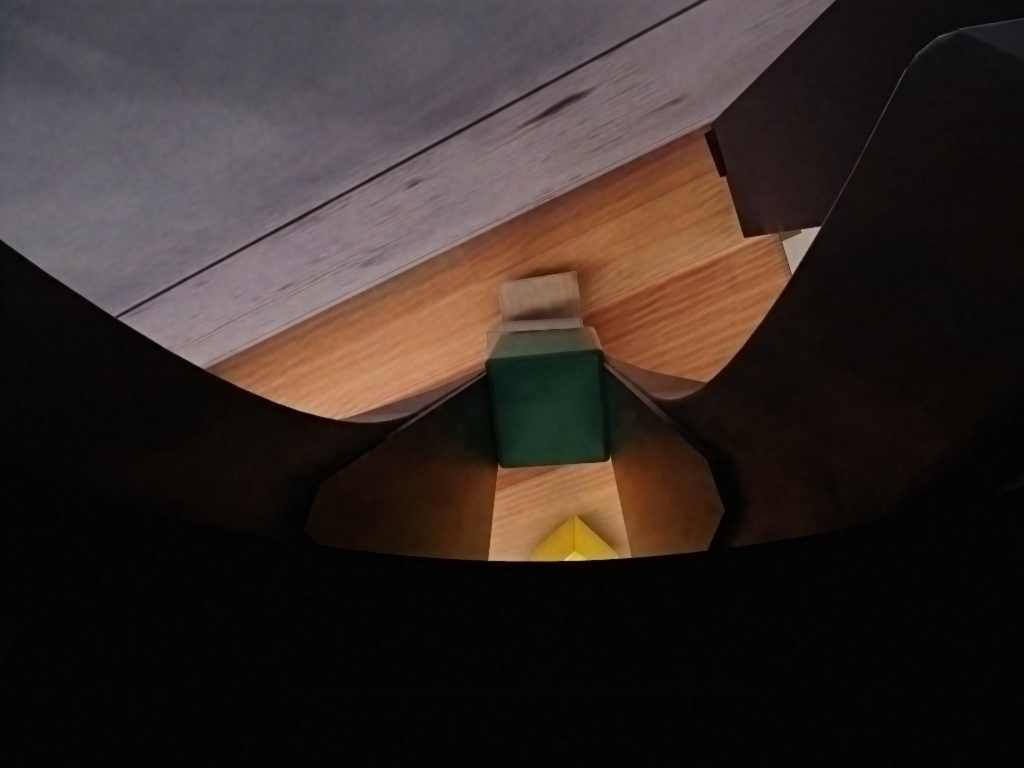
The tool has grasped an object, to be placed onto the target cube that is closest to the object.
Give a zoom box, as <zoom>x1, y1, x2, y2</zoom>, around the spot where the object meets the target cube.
<zoom>450, 270, 660, 480</zoom>
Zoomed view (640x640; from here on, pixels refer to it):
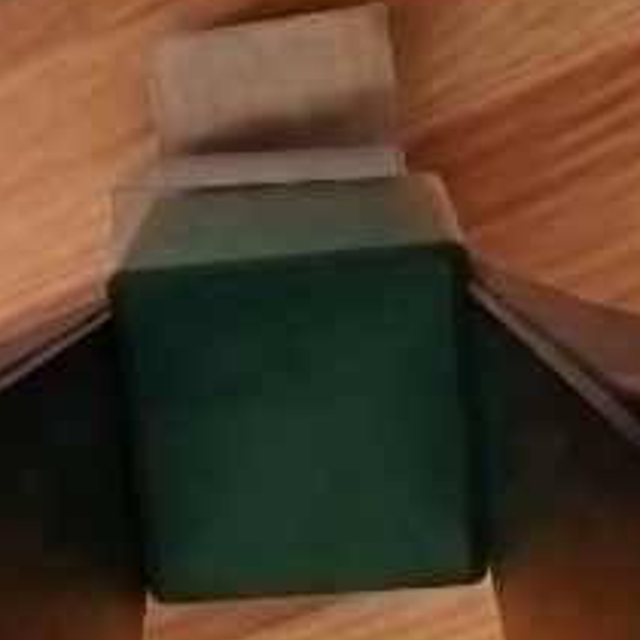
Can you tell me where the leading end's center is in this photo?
[304, 328]
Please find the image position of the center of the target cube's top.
[257, 329]
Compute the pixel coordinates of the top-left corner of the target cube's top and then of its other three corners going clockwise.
[107, 189], [394, 174], [404, 466], [129, 473]
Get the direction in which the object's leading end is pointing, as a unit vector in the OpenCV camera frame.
[0.08, -0.32, 0.94]
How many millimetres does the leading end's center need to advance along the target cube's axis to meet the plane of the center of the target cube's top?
Can't tell exactly when looking along the axis: roughly 0 to 11 mm. A look from the side would help.
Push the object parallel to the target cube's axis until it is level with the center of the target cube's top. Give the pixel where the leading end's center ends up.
[305, 320]
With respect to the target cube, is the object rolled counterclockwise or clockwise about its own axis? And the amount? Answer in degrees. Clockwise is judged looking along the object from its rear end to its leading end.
Counterclockwise, 2 deg
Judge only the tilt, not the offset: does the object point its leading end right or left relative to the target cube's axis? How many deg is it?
Left, 2 deg
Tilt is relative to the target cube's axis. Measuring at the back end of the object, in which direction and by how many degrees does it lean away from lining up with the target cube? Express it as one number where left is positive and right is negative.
-2°
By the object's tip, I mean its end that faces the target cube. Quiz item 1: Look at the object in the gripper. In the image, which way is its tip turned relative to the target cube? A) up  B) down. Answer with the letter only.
A
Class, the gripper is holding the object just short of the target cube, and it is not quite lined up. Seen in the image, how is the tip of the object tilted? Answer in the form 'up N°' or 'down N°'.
up 5°
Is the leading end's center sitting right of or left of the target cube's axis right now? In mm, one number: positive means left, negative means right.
-5
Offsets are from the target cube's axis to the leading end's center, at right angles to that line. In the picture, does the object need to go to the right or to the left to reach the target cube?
It needs to go to the left.
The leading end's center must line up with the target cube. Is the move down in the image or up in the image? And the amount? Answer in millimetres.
Down, 1 mm
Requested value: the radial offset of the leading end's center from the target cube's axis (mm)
5 mm
